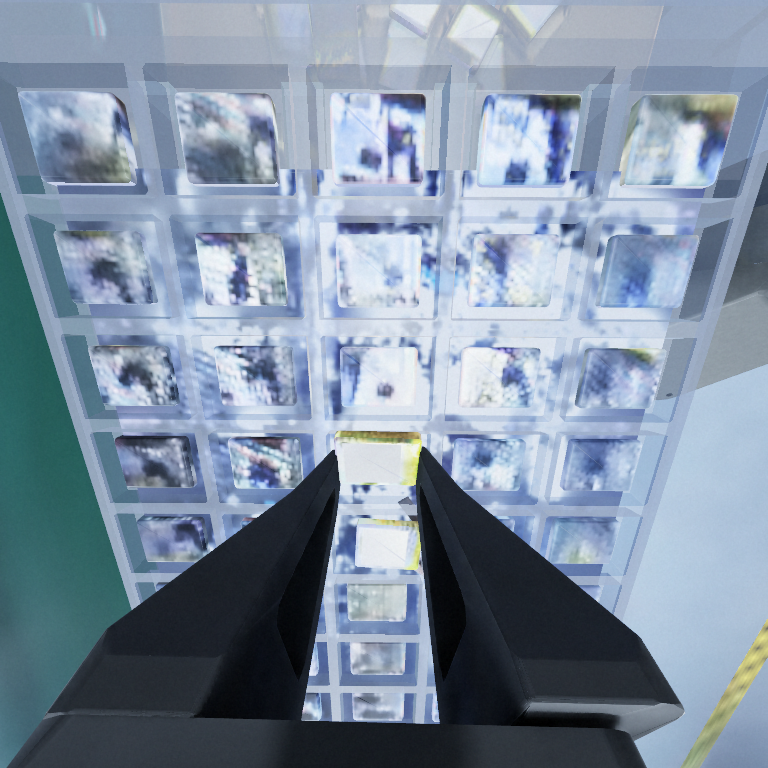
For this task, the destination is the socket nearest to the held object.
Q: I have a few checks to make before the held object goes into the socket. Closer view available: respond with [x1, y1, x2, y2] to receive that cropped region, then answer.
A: [300, 300, 530, 530]
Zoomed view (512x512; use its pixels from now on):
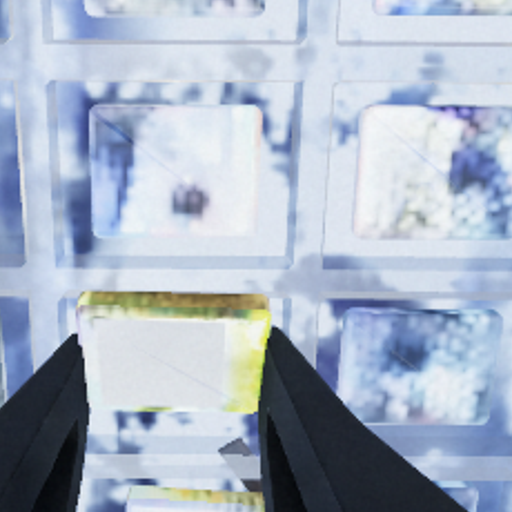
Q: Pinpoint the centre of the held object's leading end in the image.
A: [174, 343]
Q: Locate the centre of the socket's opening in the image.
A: [174, 379]
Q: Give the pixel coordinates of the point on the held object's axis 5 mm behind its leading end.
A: [173, 364]
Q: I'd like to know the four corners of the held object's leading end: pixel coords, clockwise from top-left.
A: [78, 286], [270, 290], [258, 392], [90, 389]
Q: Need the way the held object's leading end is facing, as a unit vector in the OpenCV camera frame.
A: [0.02, -0.54, 0.84]
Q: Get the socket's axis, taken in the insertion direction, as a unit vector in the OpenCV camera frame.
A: [0.00, -0.26, 0.97]
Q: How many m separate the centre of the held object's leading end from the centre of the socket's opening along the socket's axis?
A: 0.0113 m
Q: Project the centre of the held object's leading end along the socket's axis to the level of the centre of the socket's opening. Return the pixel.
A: [175, 314]
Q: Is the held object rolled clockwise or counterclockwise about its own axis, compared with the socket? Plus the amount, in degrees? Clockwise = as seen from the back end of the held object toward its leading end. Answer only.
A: 0°
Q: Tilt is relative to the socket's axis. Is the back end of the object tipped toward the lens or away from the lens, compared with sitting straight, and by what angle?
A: Away from the lens, 18°
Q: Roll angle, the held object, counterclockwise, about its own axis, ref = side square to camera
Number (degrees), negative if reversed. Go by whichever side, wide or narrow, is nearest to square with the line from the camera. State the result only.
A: 2
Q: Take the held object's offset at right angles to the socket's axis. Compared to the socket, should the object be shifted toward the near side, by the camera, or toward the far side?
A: Toward the far side, 14.7 mm.
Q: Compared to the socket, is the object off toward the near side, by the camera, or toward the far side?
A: Toward the near side, 14.7 mm.
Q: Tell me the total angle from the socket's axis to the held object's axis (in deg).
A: 18°
